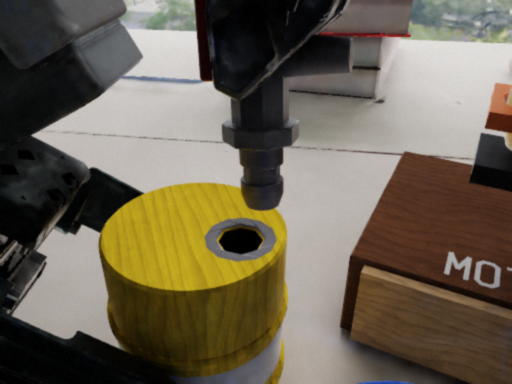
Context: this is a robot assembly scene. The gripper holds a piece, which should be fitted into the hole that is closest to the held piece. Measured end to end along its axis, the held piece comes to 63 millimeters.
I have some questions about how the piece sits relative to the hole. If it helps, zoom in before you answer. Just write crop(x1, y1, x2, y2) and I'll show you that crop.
crop(160, 10, 430, 280)
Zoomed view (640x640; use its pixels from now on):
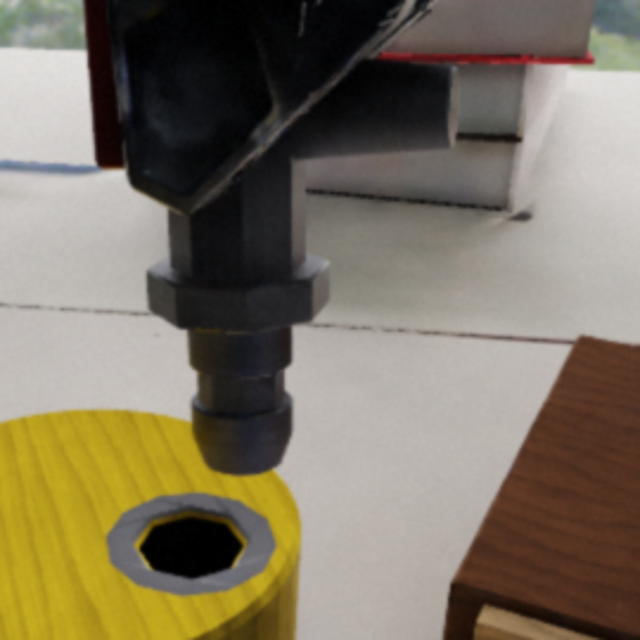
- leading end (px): [243, 460]
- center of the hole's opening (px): [191, 540]
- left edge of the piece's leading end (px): [199, 461]
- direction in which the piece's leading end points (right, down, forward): [0.03, 0.92, 0.39]
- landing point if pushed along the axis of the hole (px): [241, 569]
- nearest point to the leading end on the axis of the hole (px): [190, 433]

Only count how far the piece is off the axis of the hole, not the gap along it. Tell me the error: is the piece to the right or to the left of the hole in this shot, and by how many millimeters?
To the right, 6.5 millimeters

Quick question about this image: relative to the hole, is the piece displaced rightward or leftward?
It's displaced rightward.

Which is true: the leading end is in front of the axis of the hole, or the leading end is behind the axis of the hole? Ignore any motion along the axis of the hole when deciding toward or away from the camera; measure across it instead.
in front

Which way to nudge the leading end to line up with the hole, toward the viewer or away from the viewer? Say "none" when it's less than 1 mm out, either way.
away

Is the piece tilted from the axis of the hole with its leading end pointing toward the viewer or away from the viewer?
toward

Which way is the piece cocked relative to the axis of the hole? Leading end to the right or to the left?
right

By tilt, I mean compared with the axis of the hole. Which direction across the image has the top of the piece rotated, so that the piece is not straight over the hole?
Left
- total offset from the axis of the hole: 8.8 mm
